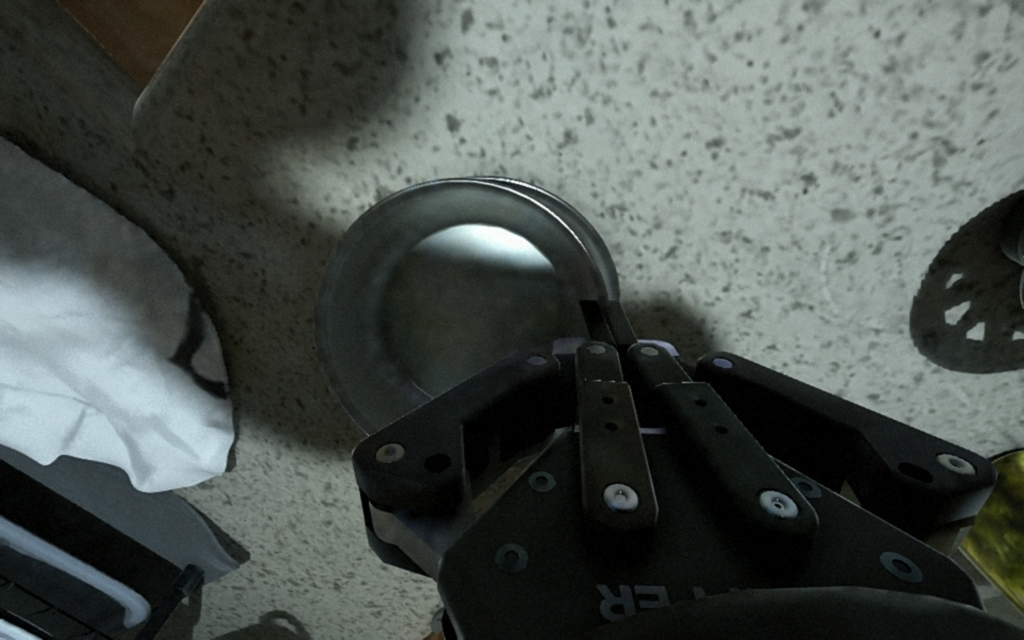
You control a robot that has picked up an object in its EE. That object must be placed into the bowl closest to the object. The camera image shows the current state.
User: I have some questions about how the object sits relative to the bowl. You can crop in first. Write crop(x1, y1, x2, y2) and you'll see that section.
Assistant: crop(280, 90, 690, 500)
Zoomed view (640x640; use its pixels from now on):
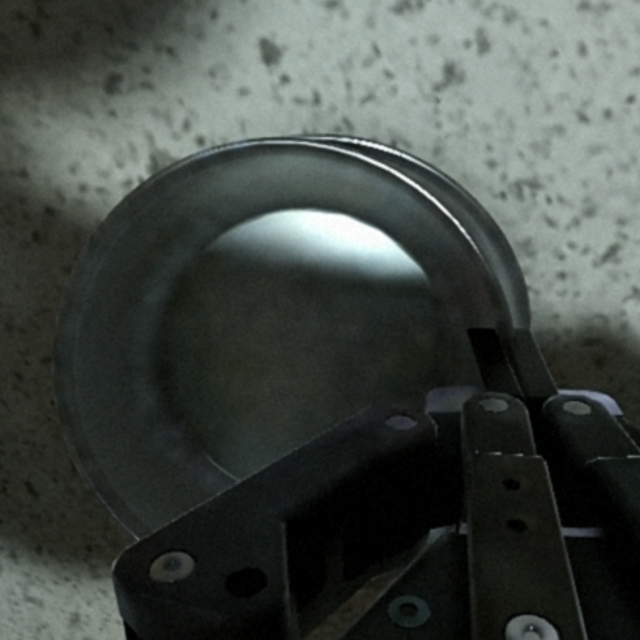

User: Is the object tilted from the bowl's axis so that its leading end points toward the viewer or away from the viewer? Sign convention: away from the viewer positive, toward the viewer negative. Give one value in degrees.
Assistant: +21

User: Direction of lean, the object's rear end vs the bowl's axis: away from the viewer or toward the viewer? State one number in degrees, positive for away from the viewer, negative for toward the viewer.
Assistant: -21

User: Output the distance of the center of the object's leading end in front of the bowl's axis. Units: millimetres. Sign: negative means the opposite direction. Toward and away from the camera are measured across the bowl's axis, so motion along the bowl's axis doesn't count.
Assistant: +6.4

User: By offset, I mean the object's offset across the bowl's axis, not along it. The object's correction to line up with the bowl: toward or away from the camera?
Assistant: Away
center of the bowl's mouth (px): [325, 342]
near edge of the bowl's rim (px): [385, 157]
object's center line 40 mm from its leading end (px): [281, 379]
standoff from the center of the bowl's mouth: 23.6 mm
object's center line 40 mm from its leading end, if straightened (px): [280, 435]
